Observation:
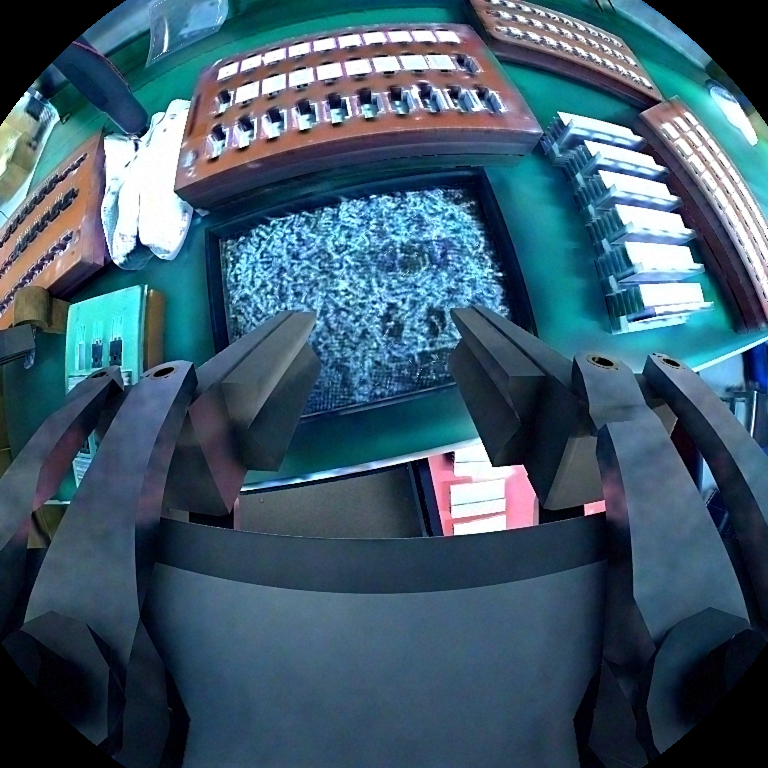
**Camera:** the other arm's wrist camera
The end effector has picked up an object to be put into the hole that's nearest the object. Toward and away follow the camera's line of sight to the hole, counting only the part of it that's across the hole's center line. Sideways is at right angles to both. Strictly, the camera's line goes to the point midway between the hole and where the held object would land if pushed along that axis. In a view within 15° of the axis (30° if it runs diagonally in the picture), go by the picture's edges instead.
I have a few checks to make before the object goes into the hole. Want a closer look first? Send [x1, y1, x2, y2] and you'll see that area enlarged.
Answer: [0, 310, 100, 410]
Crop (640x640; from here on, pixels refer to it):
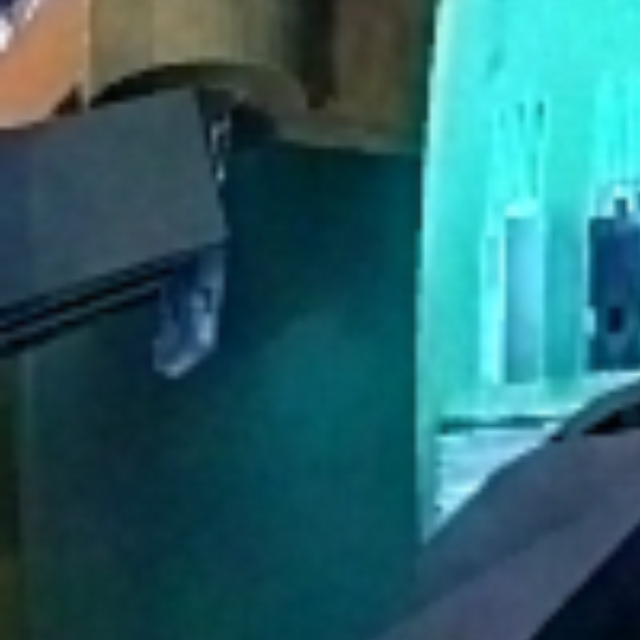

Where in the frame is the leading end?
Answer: (217, 124)

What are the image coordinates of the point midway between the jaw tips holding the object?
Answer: (158, 200)

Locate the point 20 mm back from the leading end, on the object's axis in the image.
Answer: (197, 250)

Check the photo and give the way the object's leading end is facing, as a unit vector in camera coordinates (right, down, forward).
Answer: [-0.21, -0.96, 0.20]

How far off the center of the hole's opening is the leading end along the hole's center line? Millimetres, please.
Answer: 3 mm

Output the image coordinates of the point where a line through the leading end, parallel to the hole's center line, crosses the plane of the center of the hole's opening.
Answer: (217, 107)

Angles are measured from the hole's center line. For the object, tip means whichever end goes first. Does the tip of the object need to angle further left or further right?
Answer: Further left

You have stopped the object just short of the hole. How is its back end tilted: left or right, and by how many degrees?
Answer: Left, 12°

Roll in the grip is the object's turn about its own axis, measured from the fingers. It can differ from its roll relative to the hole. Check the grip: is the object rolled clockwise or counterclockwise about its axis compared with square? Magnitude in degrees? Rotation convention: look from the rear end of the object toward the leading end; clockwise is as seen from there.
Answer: Unclear from this view: probably between 30° clockwise and 4° counterclockwise. A closer look or another angle would help.

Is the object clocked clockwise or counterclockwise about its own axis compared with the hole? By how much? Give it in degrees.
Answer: Hard to tell from this view: probably between 11° clockwise and 24° counterclockwise. A closer look or another angle would help.
